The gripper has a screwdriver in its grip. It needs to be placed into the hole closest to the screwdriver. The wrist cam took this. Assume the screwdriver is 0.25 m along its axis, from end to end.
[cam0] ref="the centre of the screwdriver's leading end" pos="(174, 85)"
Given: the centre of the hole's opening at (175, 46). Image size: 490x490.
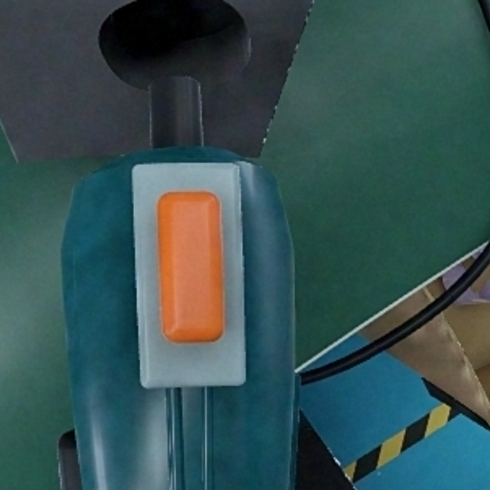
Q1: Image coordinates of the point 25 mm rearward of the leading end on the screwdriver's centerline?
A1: (179, 206)

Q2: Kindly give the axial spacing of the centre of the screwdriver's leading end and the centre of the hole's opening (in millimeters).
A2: 10.1

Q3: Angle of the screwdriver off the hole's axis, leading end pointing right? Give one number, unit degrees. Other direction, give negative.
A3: -1

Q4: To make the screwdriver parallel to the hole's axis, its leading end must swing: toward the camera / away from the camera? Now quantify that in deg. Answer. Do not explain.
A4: 17° away

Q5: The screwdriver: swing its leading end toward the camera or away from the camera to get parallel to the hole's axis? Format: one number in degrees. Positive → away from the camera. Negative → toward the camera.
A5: 17

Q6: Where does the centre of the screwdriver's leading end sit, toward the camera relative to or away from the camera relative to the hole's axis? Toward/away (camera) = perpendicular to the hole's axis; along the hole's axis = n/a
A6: away

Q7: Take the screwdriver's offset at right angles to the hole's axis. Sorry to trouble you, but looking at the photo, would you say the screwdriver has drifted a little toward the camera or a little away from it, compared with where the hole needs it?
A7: away
